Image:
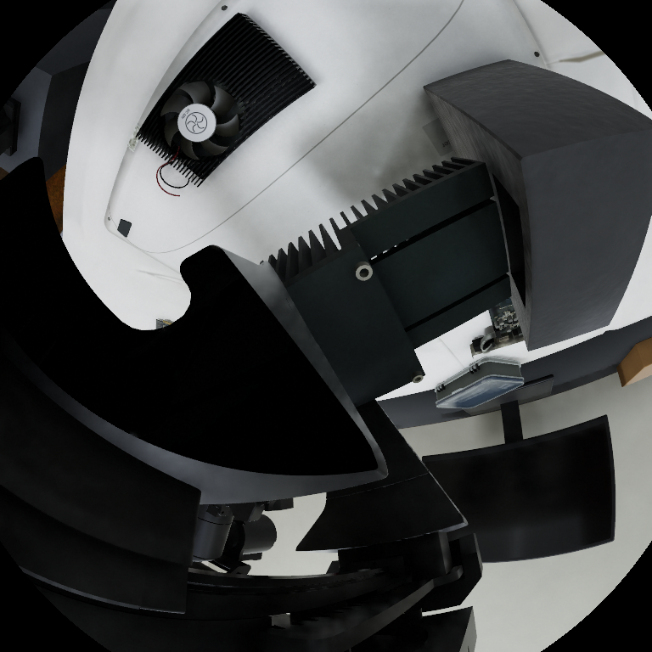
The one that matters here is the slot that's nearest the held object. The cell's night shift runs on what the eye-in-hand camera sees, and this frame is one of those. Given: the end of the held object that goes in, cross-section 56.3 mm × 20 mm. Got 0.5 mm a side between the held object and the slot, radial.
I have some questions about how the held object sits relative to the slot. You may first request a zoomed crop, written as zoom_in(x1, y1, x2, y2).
zoom_in(230, 30, 590, 390)
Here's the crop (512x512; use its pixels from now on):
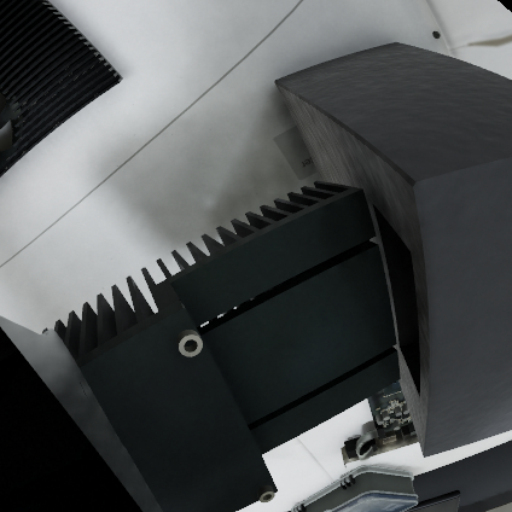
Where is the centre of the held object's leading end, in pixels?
[367, 282]
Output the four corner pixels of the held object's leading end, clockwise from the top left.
[317, 180], [362, 188], [400, 378], [364, 346]
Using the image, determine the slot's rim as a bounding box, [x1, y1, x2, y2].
[372, 202, 419, 398]
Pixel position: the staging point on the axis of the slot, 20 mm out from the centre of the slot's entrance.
[339, 332]
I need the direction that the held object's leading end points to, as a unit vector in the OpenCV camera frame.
[0.86, -0.45, -0.24]
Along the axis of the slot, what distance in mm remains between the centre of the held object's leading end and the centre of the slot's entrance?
7.7 mm
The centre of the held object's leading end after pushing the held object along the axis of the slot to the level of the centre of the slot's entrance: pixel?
[391, 274]
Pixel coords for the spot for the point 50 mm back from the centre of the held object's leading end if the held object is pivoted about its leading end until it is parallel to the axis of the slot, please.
[206, 341]
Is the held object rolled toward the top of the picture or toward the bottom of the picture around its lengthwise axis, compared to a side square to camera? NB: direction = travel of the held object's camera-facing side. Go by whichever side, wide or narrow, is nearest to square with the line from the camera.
down
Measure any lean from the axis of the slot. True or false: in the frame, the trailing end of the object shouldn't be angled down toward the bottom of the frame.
True
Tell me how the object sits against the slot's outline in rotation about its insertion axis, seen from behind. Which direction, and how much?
Counterclockwise, 13 degrees
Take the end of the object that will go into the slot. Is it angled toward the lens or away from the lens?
Away from the lens
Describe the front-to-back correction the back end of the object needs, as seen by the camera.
Leaning away from the camera
